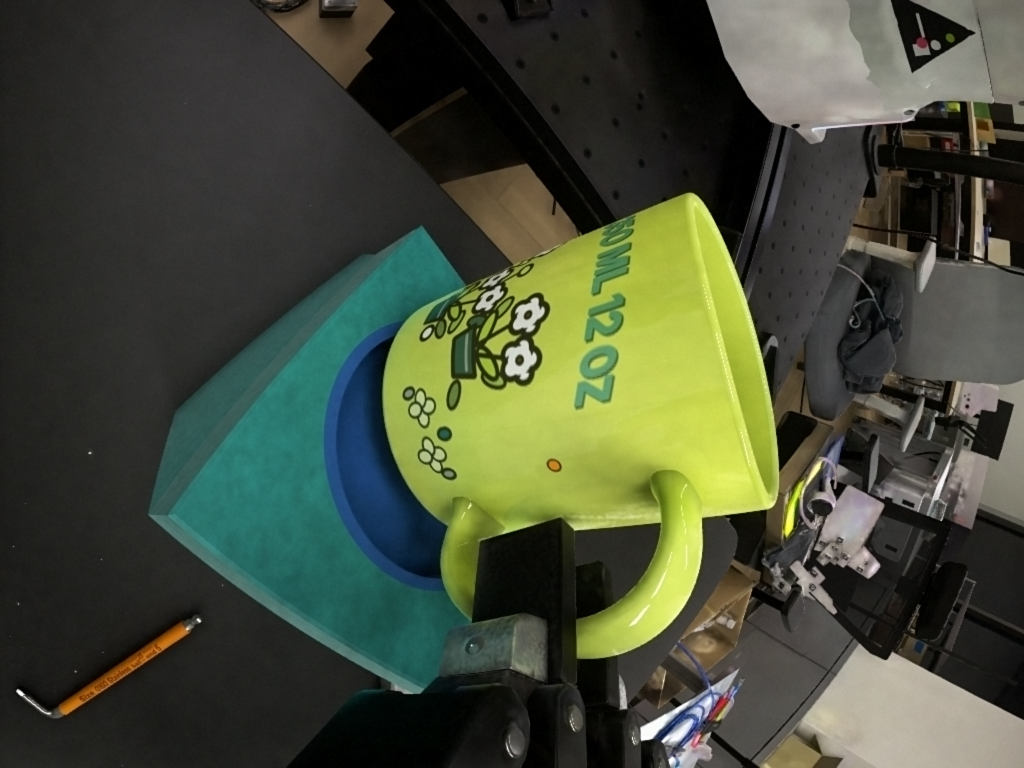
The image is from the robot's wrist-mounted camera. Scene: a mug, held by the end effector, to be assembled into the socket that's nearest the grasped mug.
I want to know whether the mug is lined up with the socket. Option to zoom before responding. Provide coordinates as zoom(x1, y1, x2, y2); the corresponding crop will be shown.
zoom(270, 130, 850, 710)
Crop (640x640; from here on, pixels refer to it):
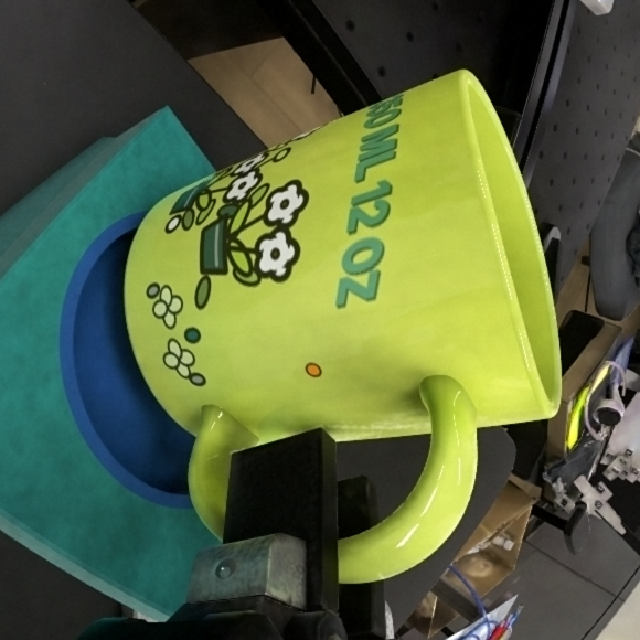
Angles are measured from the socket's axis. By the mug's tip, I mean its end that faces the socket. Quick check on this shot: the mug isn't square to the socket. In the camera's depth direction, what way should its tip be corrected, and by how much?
Away from the camera, 2°
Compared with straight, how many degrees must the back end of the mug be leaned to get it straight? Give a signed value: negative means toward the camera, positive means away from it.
-2°
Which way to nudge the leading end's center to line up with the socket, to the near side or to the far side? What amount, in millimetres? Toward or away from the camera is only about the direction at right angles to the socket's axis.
11 mm to the near side
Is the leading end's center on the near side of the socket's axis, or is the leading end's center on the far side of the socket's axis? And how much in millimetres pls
11 mm to the far side
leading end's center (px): (222, 315)
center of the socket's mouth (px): (191, 355)
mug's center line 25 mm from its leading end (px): (286, 299)
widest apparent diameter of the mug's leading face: 258 px
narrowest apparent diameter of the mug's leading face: 167 px
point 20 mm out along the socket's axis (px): (239, 346)
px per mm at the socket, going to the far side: 2.3
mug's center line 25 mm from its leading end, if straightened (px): (285, 300)
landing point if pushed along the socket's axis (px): (208, 319)
